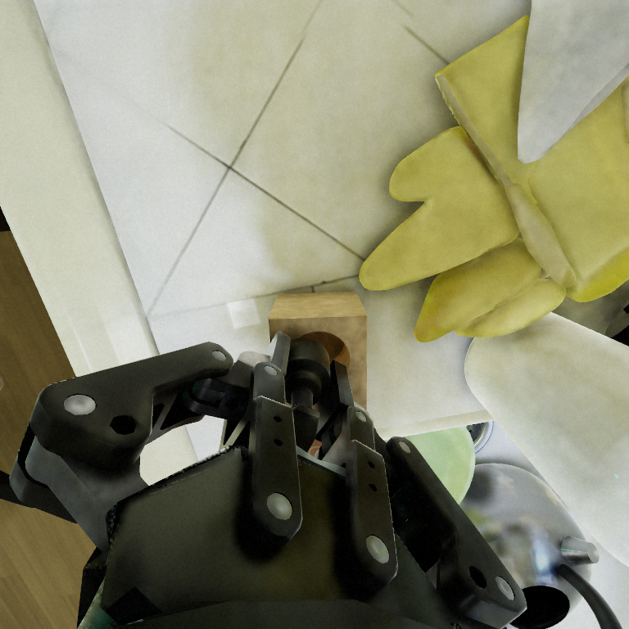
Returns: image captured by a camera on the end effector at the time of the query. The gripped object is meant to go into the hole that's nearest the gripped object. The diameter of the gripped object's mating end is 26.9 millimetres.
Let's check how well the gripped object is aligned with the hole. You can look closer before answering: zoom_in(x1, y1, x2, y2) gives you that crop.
zoom_in(210, 290, 390, 470)
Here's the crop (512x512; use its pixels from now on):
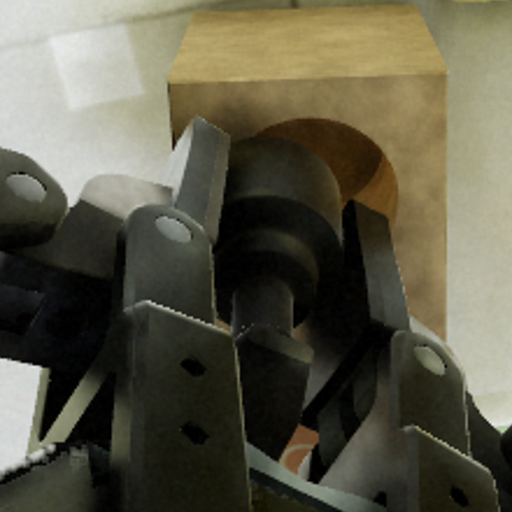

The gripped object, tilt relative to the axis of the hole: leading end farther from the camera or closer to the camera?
closer

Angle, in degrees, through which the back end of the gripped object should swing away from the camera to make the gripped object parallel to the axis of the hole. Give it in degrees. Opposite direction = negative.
-3

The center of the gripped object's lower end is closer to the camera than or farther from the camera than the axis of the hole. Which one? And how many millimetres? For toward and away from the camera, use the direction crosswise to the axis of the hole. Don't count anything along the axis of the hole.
closer, 1 mm

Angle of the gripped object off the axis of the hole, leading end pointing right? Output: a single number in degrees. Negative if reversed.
0

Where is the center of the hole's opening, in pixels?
[309, 200]

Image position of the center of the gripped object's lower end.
[265, 202]

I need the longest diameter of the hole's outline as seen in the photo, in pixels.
178 px

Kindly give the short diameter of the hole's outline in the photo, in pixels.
160 px

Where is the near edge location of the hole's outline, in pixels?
[311, 116]

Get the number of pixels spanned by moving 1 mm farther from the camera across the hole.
5.0

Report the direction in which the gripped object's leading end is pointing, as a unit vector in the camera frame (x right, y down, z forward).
[0.00, -0.35, 0.94]

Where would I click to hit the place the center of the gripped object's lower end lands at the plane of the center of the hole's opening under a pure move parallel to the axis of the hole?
[266, 196]

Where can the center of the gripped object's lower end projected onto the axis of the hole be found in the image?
[310, 205]
